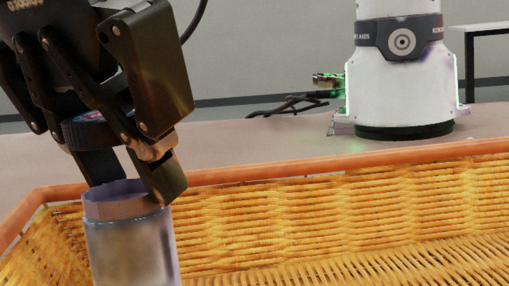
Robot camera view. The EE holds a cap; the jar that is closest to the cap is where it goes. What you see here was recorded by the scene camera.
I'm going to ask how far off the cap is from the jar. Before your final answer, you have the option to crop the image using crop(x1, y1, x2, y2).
crop(80, 70, 240, 230)
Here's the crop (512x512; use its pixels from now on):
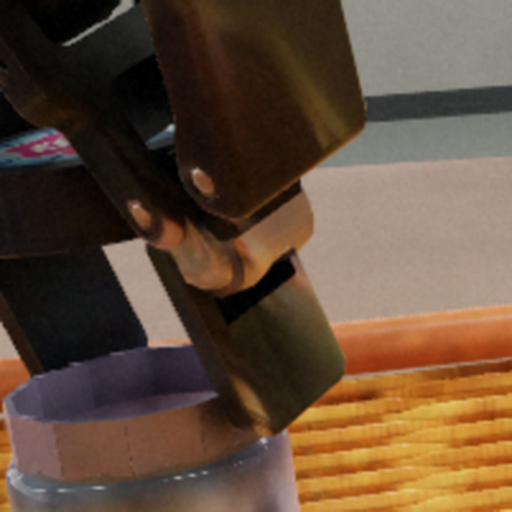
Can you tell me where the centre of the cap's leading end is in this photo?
(112,213)
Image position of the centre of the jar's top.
(137,379)
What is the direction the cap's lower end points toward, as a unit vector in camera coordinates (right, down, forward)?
[0.15, 0.96, 0.24]
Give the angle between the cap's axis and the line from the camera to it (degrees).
79.1°
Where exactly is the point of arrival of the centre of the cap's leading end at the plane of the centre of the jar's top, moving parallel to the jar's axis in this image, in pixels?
(138,378)
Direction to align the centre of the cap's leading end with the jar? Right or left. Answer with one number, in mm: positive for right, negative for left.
-0.3
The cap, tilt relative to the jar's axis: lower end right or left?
right
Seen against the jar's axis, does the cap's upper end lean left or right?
left
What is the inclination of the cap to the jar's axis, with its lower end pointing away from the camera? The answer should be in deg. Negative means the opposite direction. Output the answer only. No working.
1.1
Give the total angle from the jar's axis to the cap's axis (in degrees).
3.6°
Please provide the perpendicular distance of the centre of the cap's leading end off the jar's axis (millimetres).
0.6 mm
